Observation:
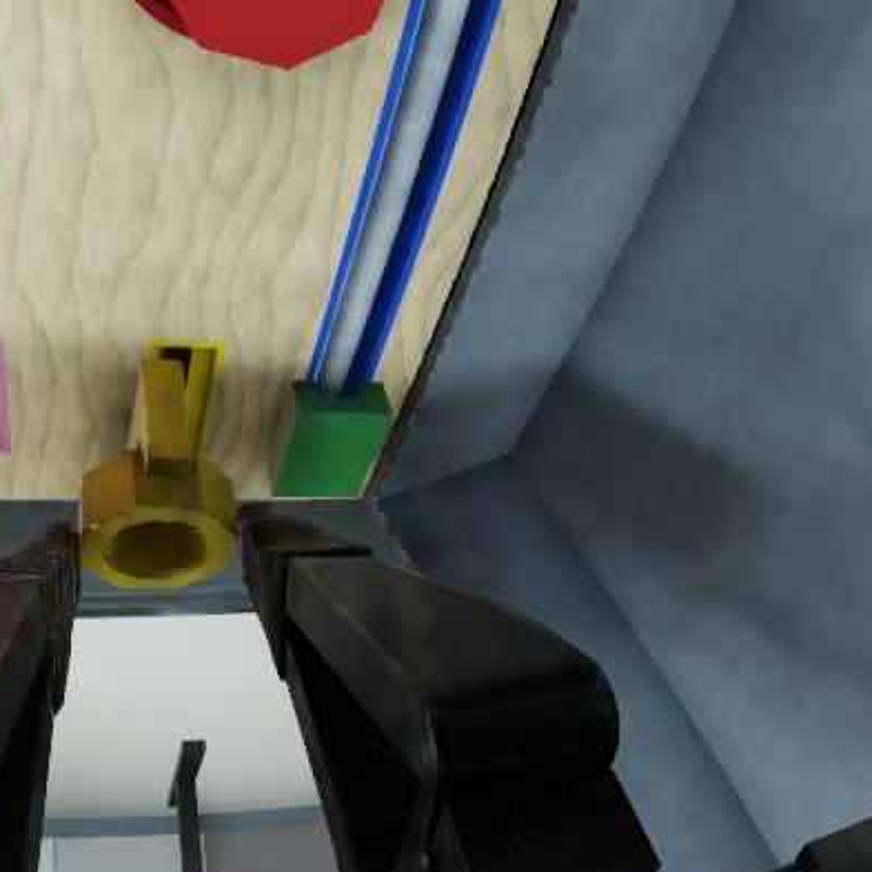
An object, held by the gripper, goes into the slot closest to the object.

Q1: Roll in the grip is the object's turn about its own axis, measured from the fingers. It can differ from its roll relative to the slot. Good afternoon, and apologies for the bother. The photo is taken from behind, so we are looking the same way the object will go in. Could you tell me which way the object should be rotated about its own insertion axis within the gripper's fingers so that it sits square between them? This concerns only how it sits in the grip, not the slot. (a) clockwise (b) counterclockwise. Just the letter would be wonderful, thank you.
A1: b

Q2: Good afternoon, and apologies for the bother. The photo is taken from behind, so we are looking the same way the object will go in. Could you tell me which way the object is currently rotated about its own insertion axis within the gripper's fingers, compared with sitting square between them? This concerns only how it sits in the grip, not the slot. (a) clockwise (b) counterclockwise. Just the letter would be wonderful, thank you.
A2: a

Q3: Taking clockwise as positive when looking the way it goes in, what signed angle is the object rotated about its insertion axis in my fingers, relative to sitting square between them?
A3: 9°

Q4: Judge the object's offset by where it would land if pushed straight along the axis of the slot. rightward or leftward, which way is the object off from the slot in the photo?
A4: leftward

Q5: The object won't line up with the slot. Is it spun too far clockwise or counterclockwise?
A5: It's spun 3° too far clockwise.

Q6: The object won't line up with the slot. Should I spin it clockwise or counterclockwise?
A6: Spin it 3° counterclockwise.

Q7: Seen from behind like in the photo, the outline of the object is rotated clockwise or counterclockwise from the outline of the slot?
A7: clockwise
